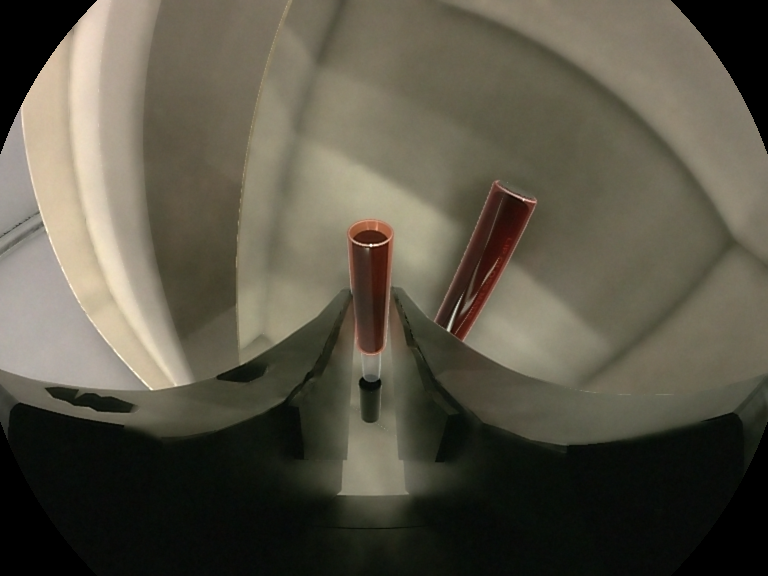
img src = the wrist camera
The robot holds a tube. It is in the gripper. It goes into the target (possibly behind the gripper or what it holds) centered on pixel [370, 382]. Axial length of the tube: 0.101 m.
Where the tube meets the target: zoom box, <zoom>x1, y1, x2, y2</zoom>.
<zoom>340, 320, 440, 420</zoom>
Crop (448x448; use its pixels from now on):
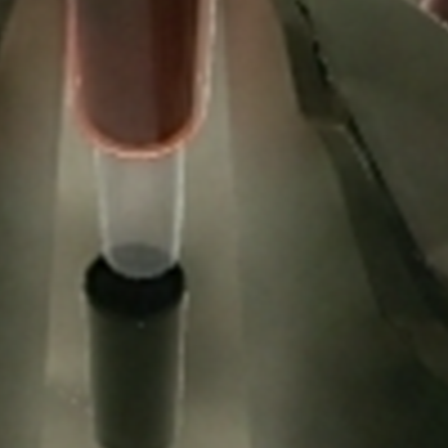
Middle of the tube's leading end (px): (140, 243)
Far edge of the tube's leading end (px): (140, 209)
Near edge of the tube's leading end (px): (141, 278)
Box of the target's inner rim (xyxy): [90, 247, 178, 317]
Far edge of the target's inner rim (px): (134, 247)
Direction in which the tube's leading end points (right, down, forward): [-0.03, 0.69, 0.73]
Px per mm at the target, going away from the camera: 6.0
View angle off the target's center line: 37°
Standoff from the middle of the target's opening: 4 mm
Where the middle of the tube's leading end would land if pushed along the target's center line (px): (140, 259)

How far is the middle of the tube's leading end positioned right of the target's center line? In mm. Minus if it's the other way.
1

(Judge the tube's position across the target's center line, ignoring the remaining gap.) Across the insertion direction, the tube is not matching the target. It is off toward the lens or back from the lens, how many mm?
Back from the lens, 4 mm.

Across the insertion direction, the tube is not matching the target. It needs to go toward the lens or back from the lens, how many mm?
Toward the lens, 4 mm.

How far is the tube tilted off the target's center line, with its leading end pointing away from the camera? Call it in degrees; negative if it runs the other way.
13

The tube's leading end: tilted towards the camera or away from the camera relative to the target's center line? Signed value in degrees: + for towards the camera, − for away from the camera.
-13
